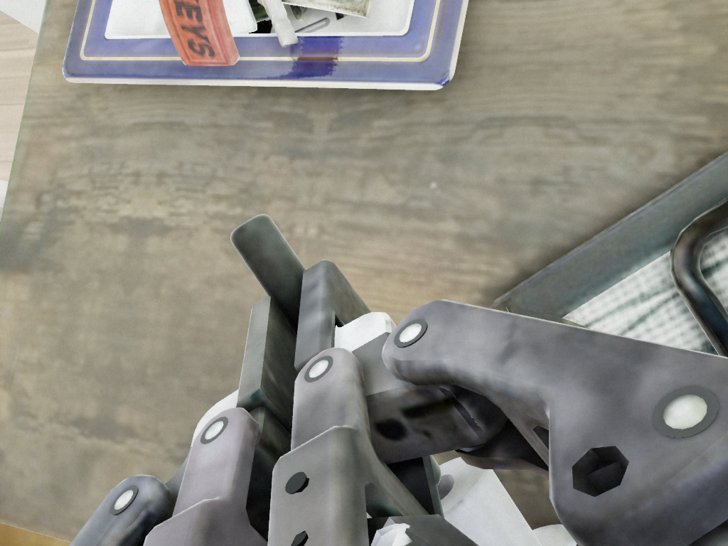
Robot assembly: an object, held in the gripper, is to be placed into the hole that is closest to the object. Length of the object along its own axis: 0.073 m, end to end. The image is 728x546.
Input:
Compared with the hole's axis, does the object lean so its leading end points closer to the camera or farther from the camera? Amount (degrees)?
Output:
0°

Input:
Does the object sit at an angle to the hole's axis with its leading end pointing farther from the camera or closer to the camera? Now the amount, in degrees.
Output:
0°

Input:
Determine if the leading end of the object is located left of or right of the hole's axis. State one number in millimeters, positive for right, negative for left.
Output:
-0.8

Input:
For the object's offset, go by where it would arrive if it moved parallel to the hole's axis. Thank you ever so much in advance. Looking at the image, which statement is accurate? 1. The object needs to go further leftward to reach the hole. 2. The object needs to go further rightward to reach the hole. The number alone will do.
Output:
2

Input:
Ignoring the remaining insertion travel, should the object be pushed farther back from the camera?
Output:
Yes.

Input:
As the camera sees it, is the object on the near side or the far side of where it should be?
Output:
the near side

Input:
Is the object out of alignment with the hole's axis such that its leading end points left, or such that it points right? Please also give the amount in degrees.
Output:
right, 1°

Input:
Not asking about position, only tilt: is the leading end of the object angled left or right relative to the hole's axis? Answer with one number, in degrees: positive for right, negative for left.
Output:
1

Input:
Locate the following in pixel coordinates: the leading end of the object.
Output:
(426, 487)

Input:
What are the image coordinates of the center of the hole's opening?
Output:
(433, 492)

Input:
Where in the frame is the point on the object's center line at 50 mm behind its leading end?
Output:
(303, 305)

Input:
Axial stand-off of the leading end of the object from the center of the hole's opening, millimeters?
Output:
2.6 mm

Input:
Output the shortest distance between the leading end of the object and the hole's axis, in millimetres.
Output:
2.5 mm
